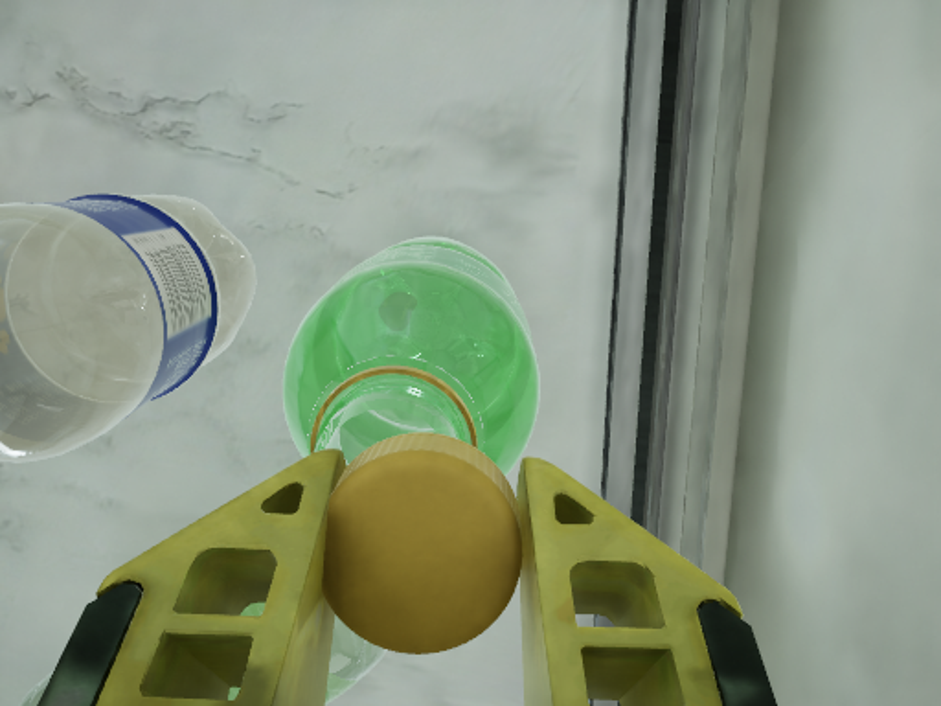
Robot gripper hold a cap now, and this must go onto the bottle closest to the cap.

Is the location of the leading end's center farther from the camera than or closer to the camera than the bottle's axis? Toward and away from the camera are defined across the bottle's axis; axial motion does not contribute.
Farther
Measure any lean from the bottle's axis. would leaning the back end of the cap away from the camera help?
yes
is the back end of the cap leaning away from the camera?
no
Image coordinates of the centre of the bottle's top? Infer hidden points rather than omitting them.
(387, 472)
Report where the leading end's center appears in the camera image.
(422, 529)
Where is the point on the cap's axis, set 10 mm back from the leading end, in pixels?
(418, 549)
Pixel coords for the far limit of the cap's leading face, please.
(401, 621)
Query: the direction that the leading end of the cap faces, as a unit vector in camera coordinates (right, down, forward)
[0.00, -0.09, 1.00]
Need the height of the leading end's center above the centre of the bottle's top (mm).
12
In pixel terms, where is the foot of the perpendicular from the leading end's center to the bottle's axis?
(378, 498)
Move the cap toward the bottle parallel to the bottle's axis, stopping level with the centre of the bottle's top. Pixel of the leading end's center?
(427, 500)
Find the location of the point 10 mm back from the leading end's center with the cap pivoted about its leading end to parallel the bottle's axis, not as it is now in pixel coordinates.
(418, 557)
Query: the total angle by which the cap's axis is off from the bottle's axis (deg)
6
